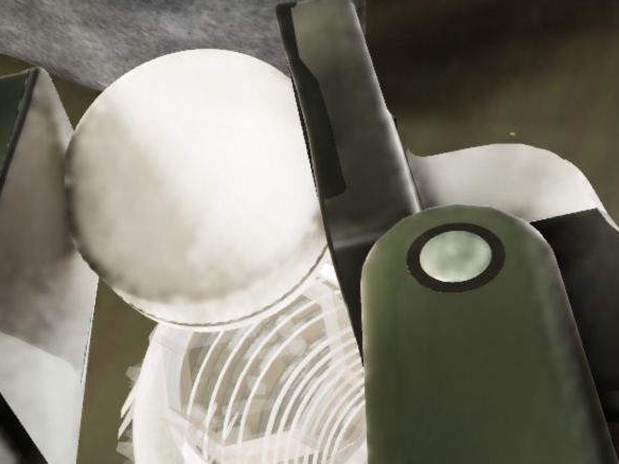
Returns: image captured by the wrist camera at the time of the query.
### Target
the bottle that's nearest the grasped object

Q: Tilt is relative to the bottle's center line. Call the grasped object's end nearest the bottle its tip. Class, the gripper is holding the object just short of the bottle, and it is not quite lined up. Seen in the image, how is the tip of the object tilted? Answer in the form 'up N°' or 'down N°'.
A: up 3°
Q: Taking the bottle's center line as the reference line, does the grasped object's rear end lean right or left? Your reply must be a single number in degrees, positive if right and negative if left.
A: 8
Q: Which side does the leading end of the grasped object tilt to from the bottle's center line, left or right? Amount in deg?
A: Left, 8°
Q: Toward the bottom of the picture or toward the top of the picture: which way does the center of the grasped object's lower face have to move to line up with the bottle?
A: Down
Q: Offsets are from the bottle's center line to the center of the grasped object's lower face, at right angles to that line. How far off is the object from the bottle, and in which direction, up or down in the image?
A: 15 mm up
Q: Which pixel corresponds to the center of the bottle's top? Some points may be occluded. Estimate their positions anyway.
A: x=243, y=350
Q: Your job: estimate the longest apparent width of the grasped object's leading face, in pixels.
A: 256 px
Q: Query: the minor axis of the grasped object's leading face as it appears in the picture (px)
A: 232 px
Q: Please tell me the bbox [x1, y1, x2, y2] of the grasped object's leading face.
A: [93, 92, 342, 331]
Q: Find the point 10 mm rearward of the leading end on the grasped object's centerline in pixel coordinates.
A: x=194, y=172
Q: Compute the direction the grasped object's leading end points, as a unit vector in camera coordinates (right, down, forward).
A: [0.13, 0.38, 0.91]
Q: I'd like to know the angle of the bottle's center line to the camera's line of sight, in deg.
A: 23°
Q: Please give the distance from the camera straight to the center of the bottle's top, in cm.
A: 9.8 cm
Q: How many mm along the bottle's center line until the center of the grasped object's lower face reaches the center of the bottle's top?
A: 5 mm
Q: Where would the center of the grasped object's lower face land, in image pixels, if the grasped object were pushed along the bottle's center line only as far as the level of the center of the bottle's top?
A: x=231, y=221
